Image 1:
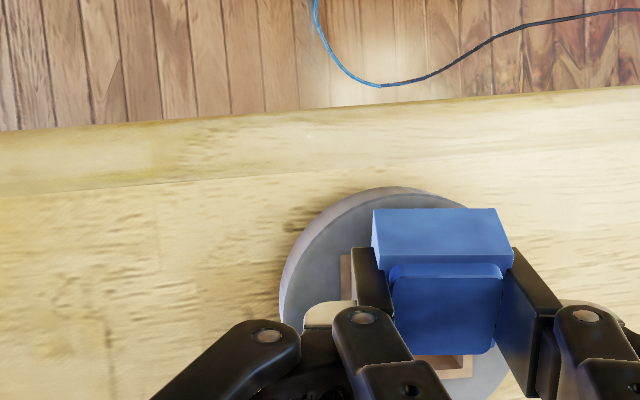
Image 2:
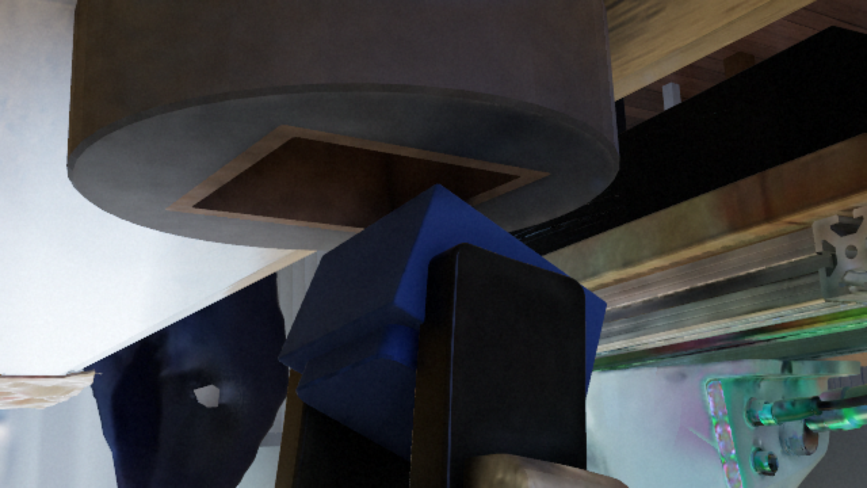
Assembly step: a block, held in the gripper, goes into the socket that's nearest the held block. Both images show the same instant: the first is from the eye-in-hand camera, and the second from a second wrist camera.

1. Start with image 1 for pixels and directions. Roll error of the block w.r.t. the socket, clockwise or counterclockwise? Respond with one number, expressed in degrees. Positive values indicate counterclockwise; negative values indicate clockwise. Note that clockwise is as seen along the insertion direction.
0
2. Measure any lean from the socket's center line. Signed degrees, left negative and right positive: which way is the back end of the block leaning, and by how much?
-5°
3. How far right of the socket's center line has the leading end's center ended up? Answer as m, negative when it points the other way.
0.0030
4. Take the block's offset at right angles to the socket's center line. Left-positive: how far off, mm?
-3.0 mm
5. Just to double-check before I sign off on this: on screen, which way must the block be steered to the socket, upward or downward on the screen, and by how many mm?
Downward, 20.2 mm
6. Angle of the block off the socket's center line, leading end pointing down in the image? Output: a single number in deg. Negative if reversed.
-27
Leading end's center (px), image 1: (428, 255)
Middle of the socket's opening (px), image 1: (407, 317)
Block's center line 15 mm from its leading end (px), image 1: (437, 293)
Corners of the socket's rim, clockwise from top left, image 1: (350, 264), (463, 258), (463, 368), (352, 376)
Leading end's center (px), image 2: (458, 278)
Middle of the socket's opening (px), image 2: (350, 192)
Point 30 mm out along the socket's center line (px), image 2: (355, 414)
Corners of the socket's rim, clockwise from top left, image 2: (190, 207), (294, 136), (522, 176), (390, 231)
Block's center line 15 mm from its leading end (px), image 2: (430, 364)
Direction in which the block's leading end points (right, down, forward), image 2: [0.28, -0.79, 0.54]
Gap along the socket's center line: 0.0097 m
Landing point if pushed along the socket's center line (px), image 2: (455, 215)
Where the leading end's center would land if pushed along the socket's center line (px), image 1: (419, 248)
